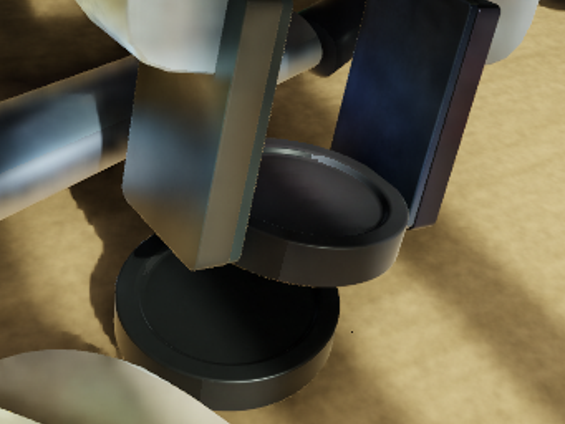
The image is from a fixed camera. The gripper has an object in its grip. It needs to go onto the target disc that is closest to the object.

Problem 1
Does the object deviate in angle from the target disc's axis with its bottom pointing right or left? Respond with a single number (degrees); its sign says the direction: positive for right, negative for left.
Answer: -4
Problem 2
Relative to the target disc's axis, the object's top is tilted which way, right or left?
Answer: Right
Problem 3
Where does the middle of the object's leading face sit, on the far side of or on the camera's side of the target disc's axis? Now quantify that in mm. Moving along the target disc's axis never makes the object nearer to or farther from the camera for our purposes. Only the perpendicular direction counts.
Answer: Far side, 9.4 mm
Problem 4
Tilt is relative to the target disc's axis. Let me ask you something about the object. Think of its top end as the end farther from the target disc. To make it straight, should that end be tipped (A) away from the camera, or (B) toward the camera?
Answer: B
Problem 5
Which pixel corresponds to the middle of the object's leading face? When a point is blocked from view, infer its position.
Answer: [293, 225]
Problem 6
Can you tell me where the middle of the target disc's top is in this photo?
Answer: [230, 290]
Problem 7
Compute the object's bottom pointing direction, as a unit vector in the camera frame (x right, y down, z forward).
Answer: [-0.24, 0.88, 0.41]
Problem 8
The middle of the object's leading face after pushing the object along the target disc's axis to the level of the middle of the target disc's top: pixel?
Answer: [288, 253]
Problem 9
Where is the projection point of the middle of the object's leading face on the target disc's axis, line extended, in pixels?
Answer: [234, 261]
